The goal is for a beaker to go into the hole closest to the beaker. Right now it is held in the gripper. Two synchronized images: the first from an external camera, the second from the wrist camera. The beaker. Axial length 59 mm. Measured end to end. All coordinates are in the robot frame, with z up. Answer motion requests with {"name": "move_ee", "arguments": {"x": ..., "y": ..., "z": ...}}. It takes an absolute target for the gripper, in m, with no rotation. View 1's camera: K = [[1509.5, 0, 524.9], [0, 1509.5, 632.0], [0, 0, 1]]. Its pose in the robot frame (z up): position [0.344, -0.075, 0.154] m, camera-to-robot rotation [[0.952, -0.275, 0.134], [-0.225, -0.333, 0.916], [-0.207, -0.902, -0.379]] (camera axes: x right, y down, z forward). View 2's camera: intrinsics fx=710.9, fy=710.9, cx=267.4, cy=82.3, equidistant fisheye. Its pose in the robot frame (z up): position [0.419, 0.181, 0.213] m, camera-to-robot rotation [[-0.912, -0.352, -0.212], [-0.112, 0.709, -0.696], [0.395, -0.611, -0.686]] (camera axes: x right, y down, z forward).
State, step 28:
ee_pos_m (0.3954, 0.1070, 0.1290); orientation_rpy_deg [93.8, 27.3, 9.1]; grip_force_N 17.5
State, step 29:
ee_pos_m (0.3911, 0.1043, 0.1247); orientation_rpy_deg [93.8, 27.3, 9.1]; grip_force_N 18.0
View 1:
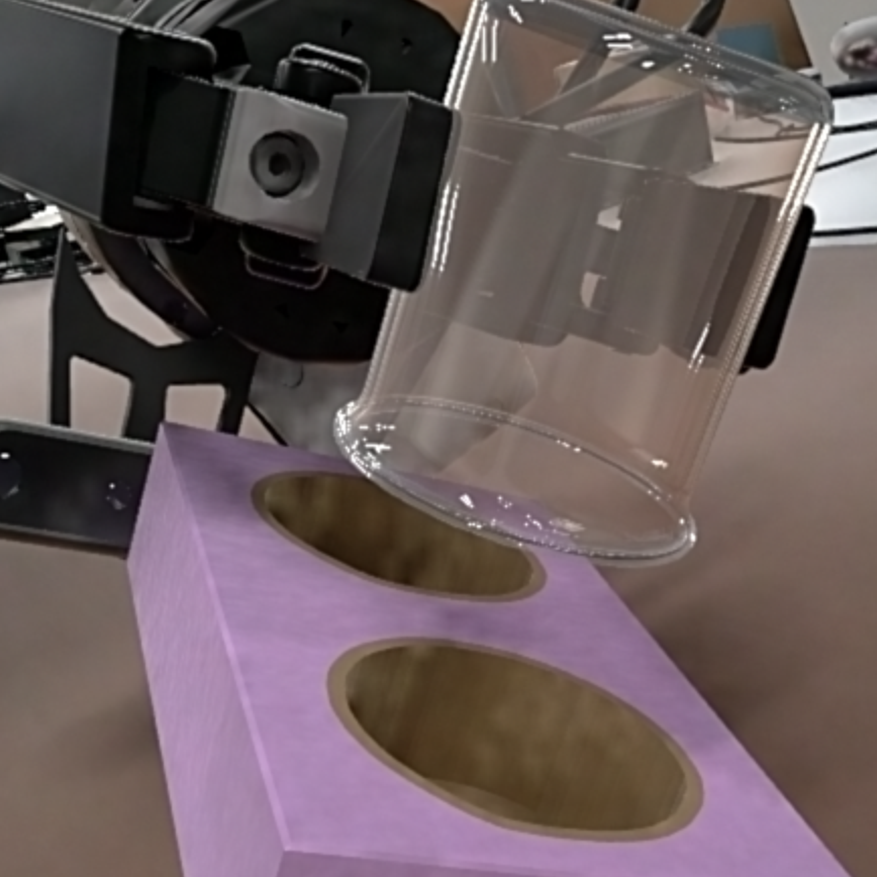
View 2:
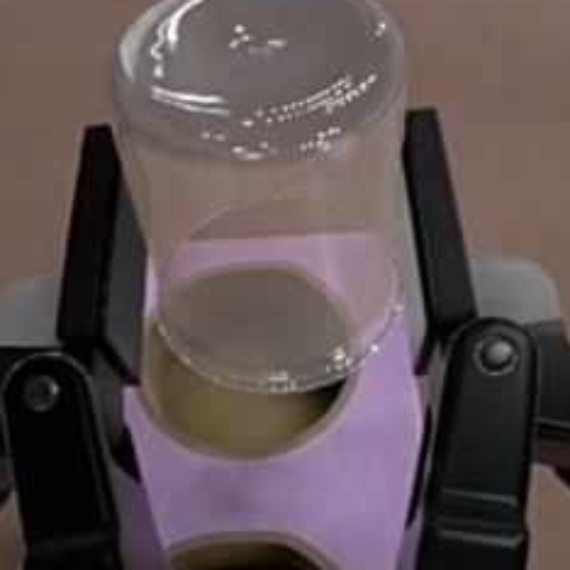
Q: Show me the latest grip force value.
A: 18.0 N
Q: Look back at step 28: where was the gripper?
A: (0.3954, 0.1070, 0.1290)
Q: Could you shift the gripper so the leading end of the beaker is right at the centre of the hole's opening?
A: {"name": "move_ee", "arguments": {"x": 0.3840, "y": 0.1053, "z": 0.0895}}
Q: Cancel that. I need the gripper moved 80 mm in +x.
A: {"name": "move_ee", "arguments": {"x": 0.4711, "y": 0.1043, "z": 0.1247}}
